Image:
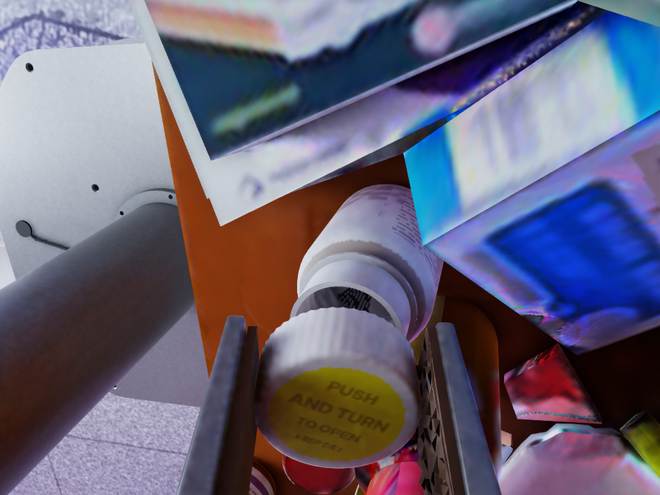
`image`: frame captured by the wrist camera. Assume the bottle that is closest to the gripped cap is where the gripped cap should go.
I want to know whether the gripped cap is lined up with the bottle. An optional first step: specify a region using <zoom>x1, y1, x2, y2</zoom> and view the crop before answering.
<zoom>230, 190, 530, 490</zoom>
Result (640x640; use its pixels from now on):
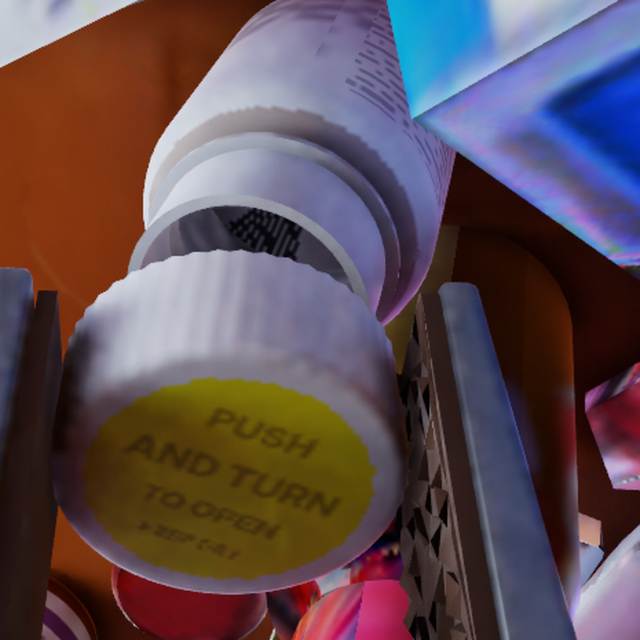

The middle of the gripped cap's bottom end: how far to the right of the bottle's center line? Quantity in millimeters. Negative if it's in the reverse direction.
2

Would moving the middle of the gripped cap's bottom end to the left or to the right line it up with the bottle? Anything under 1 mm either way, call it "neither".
Left

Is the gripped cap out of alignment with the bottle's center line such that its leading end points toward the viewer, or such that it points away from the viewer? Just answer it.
Toward

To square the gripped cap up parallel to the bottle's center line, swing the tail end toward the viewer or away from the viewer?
Toward

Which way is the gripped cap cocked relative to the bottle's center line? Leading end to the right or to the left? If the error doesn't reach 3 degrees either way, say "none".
Left

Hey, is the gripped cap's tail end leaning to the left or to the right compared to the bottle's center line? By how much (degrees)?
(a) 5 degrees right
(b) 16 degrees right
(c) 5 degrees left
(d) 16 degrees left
b
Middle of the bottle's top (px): (245, 306)
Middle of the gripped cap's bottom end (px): (229, 380)
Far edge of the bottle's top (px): (204, 397)
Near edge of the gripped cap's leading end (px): (288, 257)
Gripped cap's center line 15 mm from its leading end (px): (228, 485)
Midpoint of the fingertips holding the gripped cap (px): (230, 363)
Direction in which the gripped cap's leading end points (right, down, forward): [0.02, -0.53, 0.85]
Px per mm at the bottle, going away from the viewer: 6.7
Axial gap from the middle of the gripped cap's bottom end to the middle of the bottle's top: 15 mm
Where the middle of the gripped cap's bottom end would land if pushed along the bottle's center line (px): (259, 311)
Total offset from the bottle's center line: 2 mm
